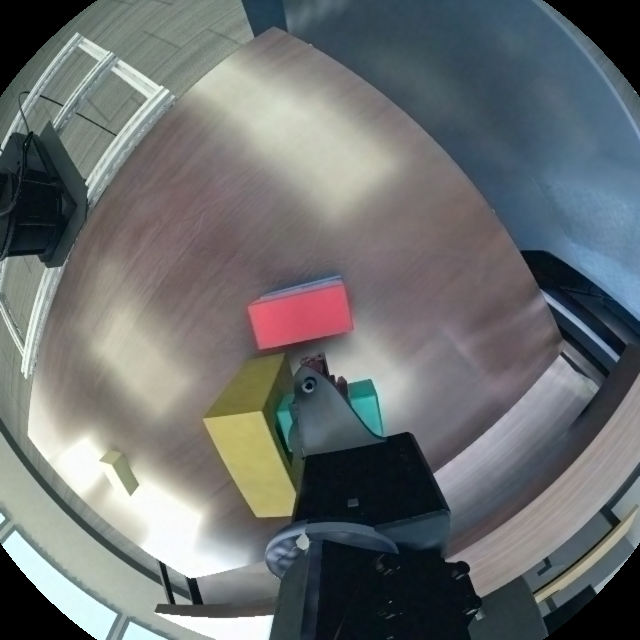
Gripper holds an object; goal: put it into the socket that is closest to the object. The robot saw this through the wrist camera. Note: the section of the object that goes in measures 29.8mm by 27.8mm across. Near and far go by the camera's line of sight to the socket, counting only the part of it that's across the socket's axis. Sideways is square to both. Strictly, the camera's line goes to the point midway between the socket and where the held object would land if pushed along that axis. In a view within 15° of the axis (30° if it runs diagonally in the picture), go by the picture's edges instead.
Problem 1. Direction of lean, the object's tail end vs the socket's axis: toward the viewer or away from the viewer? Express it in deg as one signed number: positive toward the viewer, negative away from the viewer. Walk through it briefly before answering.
If it were straight, the object would be seen about 75° from end-on
It's seen about 74° from end-on
Its tail end leans 75 - 74 = 1° toward the viewer, so its leading end points away from the viewer
So: +1
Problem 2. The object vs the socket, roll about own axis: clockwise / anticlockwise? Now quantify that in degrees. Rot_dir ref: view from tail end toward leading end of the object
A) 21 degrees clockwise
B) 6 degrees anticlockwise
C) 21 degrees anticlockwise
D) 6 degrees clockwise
D
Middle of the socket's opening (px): [286, 433]
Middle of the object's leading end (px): [286, 422]
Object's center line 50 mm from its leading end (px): [362, 409]
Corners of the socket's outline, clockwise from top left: [282, 400], [296, 439], [291, 468], [274, 426]
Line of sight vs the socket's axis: 74 degrees
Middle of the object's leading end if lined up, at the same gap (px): [288, 433]
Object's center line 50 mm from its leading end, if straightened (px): [362, 408]
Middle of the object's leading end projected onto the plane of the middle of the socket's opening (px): [284, 422]
